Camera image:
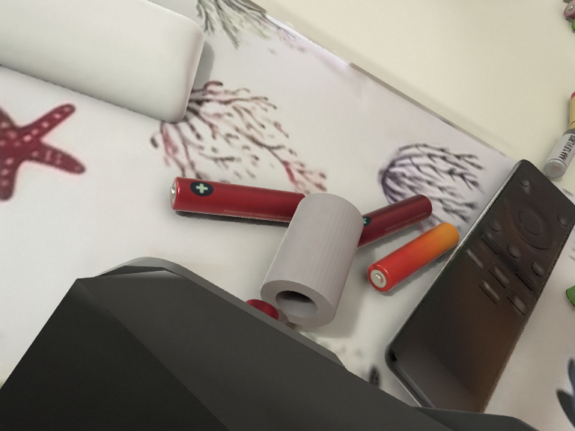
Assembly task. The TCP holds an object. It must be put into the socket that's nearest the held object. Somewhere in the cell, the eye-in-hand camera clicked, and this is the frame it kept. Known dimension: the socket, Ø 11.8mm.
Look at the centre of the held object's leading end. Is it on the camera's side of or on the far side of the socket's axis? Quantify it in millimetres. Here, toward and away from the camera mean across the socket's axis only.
Far side, 3.6 mm
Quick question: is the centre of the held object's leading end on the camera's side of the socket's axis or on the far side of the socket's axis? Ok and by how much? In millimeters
Far side, 3.6 mm
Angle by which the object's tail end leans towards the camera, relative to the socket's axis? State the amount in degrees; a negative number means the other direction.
-1
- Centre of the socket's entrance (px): [296, 304]
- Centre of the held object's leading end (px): [263, 305]
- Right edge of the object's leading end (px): [281, 313]
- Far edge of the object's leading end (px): [260, 314]
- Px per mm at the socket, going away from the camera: 2.0
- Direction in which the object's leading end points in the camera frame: [0.32, -0.71, 0.62]
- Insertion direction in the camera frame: [0.33, -0.70, 0.63]
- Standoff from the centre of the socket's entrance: 2.1 mm
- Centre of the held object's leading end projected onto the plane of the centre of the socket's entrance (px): [266, 299]
